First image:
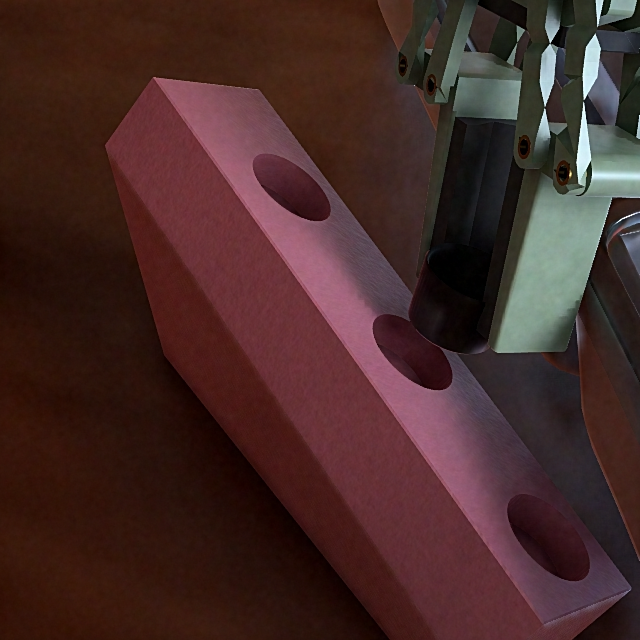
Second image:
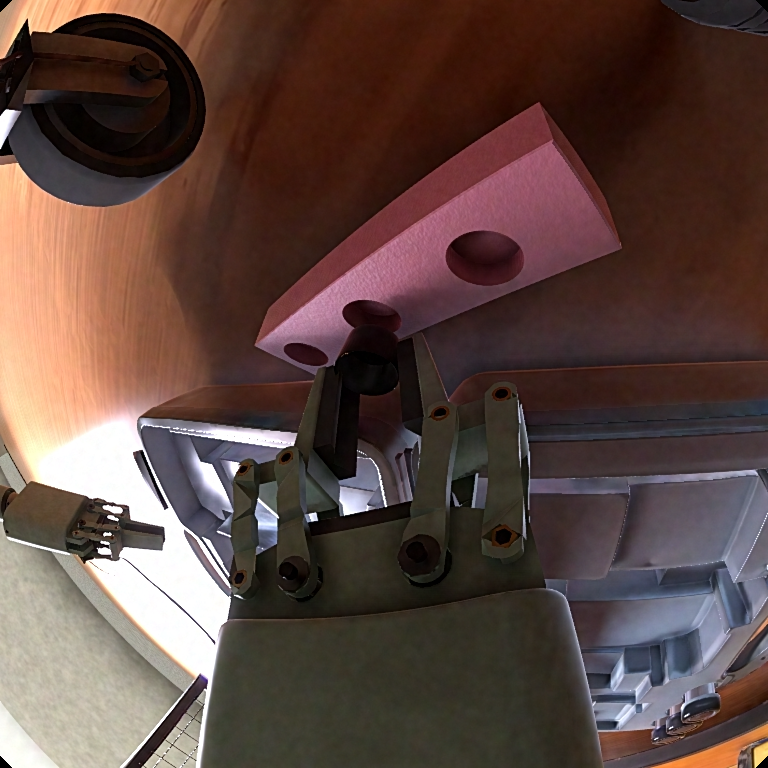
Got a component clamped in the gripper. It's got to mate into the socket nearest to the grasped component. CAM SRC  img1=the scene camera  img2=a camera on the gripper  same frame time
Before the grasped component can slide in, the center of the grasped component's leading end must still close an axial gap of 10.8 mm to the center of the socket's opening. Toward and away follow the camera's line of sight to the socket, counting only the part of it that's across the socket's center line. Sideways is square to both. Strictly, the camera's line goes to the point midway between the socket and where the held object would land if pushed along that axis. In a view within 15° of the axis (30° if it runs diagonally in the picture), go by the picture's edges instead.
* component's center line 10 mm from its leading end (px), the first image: (462, 300)
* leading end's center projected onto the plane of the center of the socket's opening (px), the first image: (425, 353)
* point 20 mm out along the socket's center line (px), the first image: (456, 304)
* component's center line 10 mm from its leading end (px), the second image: (370, 358)
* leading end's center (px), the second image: (374, 343)
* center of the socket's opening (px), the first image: (412, 351)
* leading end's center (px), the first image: (448, 328)
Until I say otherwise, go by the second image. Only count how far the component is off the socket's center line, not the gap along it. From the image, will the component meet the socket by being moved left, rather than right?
Yes
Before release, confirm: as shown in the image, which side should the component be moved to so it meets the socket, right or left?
Left
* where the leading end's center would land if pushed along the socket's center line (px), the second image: (378, 324)
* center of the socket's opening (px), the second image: (371, 318)
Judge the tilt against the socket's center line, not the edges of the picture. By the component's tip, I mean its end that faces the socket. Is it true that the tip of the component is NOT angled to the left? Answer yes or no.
yes
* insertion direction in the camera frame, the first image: [-0.57, 0.66, 0.49]
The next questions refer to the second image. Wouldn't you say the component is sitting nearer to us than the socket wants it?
No
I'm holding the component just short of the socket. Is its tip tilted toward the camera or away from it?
Away from the camera.
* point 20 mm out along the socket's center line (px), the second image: (363, 355)
